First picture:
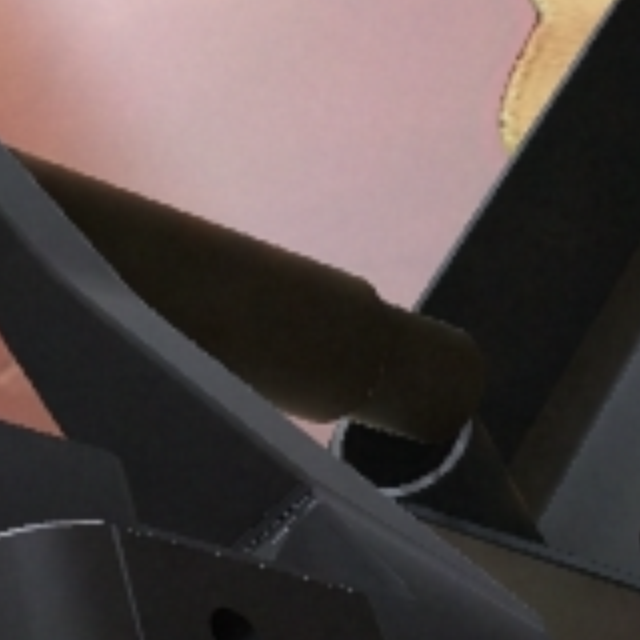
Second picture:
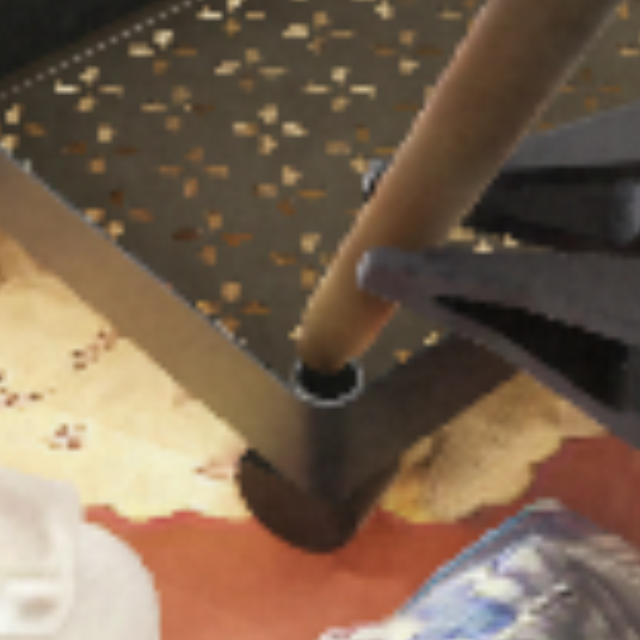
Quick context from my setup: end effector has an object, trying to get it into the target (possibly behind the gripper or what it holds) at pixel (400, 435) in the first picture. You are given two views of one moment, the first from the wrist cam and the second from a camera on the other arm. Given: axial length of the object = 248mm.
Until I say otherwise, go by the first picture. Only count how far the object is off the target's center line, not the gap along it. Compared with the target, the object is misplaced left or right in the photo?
Right
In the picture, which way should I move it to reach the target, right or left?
left
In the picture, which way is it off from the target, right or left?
right
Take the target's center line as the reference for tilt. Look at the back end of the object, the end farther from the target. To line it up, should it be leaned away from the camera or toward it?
Away
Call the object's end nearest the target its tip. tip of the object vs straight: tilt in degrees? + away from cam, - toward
+8°
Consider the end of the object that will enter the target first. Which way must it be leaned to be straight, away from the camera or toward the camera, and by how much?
Toward the camera, 8°
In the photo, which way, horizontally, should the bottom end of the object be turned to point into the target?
Left
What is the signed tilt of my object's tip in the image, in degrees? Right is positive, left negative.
28°
